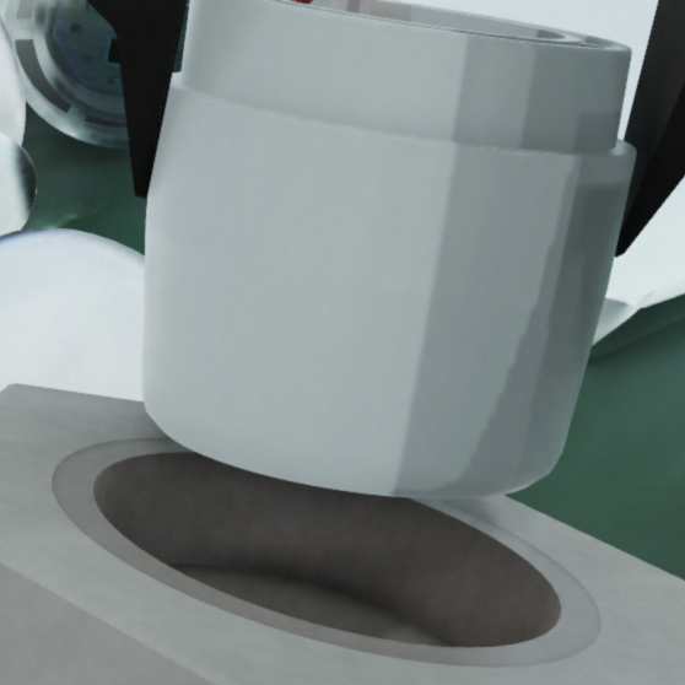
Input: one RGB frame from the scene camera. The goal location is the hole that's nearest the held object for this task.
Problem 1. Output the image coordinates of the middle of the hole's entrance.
[329, 542]

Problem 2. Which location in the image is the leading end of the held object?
[347, 447]

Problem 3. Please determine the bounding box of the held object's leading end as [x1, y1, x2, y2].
[149, 396, 543, 505]

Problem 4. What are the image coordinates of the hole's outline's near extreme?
[307, 621]

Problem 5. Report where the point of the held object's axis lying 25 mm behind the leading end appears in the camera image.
[376, 256]

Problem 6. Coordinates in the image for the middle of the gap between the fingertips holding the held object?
[374, 222]

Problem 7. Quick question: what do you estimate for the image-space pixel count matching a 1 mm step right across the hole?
8.3

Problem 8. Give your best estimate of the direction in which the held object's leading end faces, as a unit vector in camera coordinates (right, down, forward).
[-0.15, 0.96, 0.24]

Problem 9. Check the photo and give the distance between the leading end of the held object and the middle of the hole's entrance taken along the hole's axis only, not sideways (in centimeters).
0.6 cm

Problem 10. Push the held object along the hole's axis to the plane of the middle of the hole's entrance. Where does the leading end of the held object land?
[336, 488]

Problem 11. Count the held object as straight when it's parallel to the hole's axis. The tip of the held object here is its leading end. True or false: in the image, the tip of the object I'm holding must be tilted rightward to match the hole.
False

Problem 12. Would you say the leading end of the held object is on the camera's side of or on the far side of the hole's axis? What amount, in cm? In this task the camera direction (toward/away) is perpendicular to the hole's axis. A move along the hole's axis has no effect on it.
Far side, 2.3 cm

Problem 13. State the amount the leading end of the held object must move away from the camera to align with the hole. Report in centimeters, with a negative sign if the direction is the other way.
-2.3

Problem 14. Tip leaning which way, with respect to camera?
Toward the camera.
